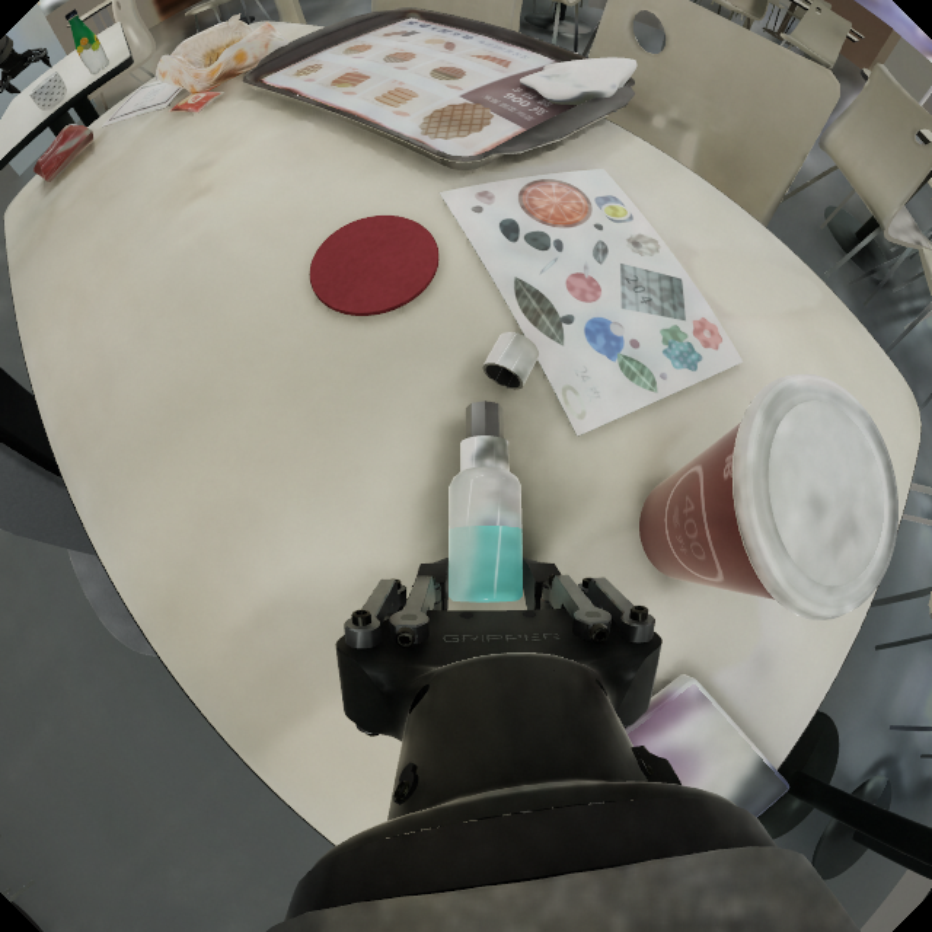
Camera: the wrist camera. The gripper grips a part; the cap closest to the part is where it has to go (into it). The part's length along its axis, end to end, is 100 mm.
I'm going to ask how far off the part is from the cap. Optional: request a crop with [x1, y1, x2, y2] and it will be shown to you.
[360, 310, 590, 540]
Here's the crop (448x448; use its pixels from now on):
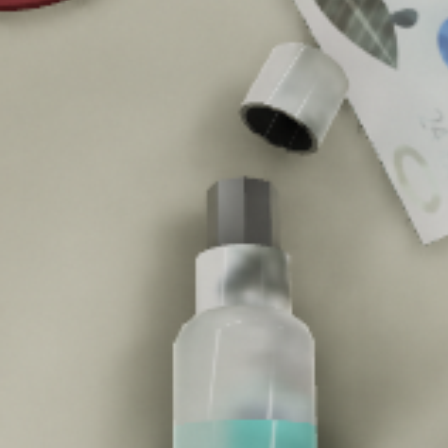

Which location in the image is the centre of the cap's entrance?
(278, 129)

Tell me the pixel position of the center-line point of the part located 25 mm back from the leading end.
(243, 278)

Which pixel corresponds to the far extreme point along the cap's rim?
(271, 142)

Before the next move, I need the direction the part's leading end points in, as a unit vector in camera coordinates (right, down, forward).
[0.00, -0.97, 0.26]

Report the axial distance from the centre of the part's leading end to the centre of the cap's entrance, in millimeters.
21.4 mm

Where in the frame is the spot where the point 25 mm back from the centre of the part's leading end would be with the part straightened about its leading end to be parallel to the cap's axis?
(200, 269)

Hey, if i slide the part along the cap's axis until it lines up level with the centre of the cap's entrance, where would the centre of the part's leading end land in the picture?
(276, 128)

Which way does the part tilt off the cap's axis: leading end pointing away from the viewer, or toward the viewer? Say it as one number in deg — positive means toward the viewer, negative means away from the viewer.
-5.7

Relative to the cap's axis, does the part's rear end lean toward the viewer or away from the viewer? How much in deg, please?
Toward, 5.7 degrees

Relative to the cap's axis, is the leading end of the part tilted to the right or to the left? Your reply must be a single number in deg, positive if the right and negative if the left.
-26.6
